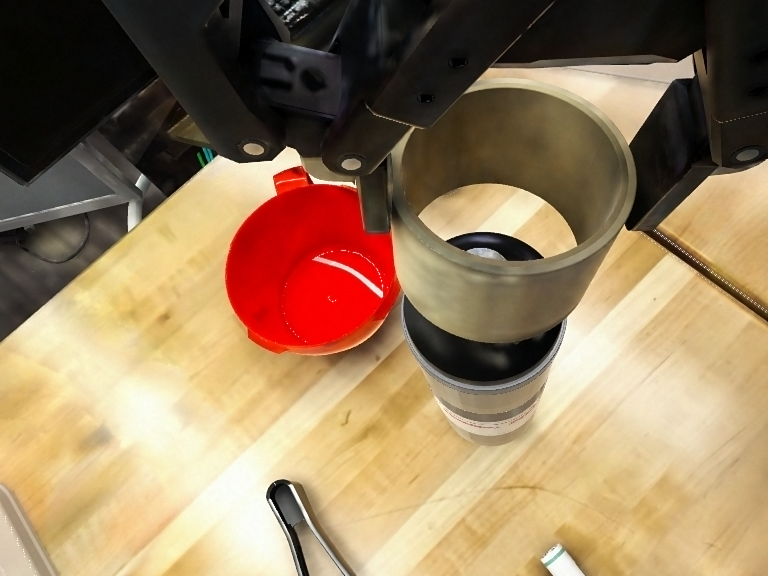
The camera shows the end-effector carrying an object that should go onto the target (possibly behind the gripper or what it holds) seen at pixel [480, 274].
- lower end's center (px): [490, 253]
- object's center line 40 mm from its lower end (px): [505, 179]
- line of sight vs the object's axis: 30°
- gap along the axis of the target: 0.0272 m
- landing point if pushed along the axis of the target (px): [491, 282]

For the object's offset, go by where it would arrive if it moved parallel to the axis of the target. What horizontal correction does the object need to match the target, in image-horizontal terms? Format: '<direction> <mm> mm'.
left 4.0 mm

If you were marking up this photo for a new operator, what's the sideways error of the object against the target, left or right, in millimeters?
Right, 4.0 mm

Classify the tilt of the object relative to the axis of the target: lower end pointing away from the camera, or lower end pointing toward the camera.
toward

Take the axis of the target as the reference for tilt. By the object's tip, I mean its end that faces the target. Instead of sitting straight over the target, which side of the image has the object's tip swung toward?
Left

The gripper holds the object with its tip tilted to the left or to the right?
The tip is tilted to the left.

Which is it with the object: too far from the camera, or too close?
Too close to the camera, 3.4 mm.

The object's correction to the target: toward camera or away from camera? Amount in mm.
Away from camera, 3.4 mm.
